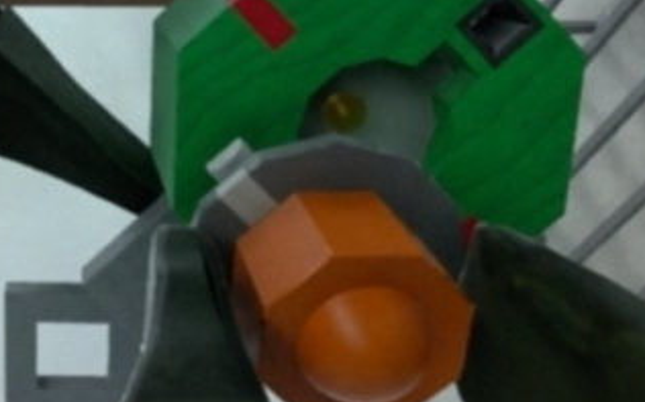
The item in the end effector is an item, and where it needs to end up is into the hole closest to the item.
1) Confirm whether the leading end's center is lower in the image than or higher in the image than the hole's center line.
Lower

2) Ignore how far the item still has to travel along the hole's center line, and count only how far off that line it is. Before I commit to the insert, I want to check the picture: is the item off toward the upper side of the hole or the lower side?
It's off toward the lower side in the picture.

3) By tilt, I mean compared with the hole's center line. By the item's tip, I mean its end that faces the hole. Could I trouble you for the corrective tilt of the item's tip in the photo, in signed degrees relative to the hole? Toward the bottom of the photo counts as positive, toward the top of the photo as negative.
+9°

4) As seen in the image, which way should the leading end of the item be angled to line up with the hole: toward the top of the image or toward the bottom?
bottom

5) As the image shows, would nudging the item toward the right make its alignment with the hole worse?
No

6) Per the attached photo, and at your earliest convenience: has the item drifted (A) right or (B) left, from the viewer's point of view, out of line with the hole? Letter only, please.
B

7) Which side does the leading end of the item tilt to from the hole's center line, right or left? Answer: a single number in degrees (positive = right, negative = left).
-1

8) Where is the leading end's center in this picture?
[292, 218]

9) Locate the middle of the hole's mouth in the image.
[375, 134]

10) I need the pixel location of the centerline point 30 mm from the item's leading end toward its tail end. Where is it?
[359, 334]

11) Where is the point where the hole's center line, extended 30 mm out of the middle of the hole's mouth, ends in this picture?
[460, 194]

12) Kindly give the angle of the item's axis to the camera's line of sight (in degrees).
33°

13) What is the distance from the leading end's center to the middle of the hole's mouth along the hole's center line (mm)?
7.0 mm

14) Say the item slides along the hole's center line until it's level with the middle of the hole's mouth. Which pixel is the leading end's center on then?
[280, 203]

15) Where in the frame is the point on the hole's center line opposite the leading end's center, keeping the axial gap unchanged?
[391, 146]
